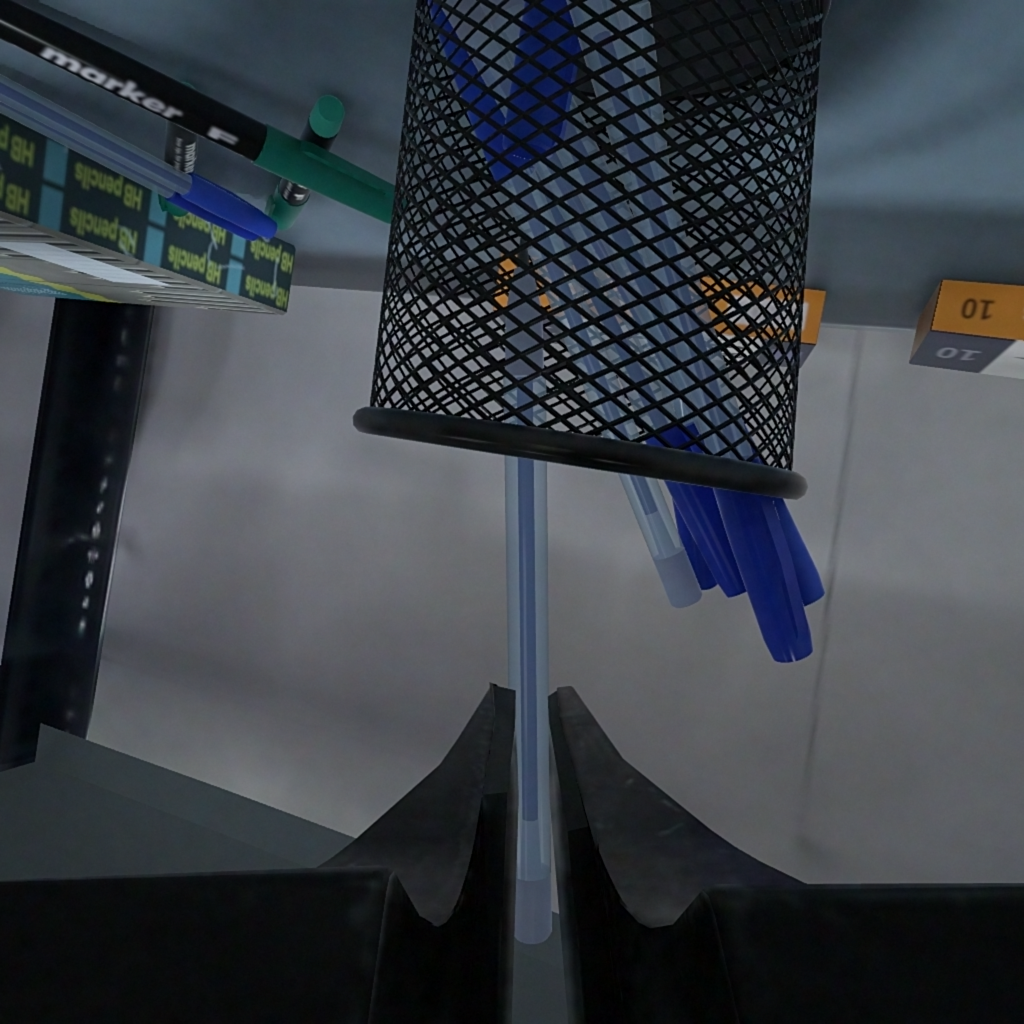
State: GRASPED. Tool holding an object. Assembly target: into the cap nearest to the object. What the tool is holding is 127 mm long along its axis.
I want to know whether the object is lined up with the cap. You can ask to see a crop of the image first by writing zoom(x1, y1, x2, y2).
zoom(440, 100, 630, 290)
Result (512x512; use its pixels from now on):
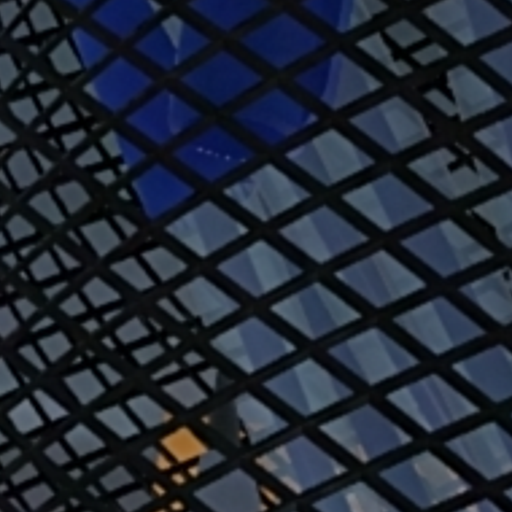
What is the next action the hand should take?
Tilt the object's back end 9.6 degrees left, pivoting on its leading end. Shift the object 1.4 mm left and 5.0 mm to the far side. Then slide it straight in.
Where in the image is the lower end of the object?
(223, 361)
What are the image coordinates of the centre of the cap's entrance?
(236, 137)
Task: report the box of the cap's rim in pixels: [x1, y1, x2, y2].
[181, 114, 291, 159]
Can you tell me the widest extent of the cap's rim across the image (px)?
113 px
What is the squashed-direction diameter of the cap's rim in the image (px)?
42 px
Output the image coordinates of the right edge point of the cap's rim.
(292, 146)
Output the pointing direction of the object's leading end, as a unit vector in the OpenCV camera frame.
[-0.01, -1.00, -0.06]
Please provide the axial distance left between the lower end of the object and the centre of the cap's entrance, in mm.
15.9 mm
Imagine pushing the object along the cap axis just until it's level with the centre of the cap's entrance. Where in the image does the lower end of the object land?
(261, 112)
